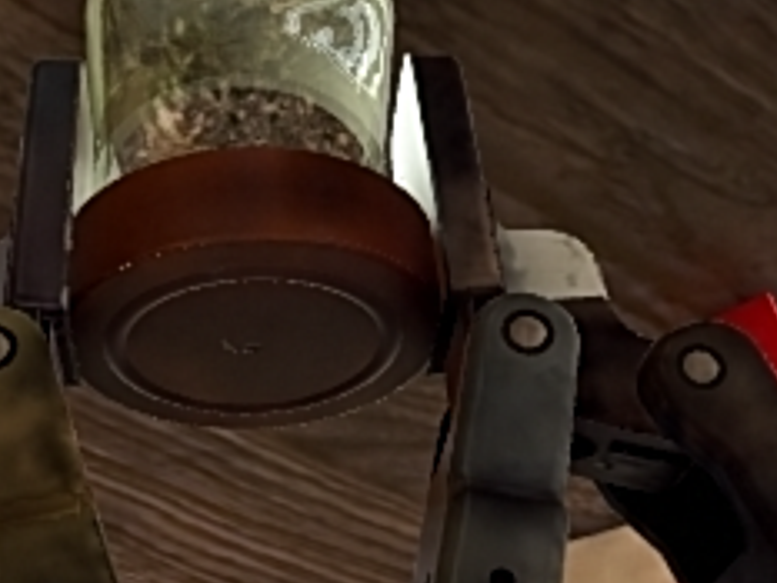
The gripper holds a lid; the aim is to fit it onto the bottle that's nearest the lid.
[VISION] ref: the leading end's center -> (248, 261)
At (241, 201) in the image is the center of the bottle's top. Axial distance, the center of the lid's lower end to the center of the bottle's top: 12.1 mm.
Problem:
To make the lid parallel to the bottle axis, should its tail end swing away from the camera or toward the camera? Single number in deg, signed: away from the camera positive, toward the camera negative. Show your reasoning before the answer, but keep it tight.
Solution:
If it were straight, the lid would be seen about 39° from end-on
It's seen about 56° from end-on
Its tail end leans 56 - 39 = 17° away from the camera, so its leading end points toward the camera
Answer: -17
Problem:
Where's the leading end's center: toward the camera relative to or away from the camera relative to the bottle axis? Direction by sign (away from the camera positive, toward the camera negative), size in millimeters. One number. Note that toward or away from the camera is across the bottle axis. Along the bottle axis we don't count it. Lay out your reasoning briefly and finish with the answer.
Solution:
Leading end at (248, 261), bottle at (241, 201)
Gap along the axis ≈ 12.1 mm
Pushed straight on, it lands at (246, 202)
Its miss has a component of 0.7 px away from the camera
Scale that way ≈ 6.2 px/mm
Offset = 0.7 / 6.2 = 0.1 mm
Answer: +0.1
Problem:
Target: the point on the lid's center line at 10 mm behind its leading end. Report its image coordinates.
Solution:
(252, 332)
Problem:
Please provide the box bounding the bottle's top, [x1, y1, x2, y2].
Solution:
[90, 73, 389, 311]
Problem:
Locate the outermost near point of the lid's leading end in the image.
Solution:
(245, 144)
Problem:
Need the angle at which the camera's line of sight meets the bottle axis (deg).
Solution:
37 deg
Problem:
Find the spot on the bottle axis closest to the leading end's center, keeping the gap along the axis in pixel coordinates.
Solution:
(243, 260)
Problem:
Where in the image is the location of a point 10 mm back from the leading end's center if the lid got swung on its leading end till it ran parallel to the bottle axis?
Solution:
(251, 316)
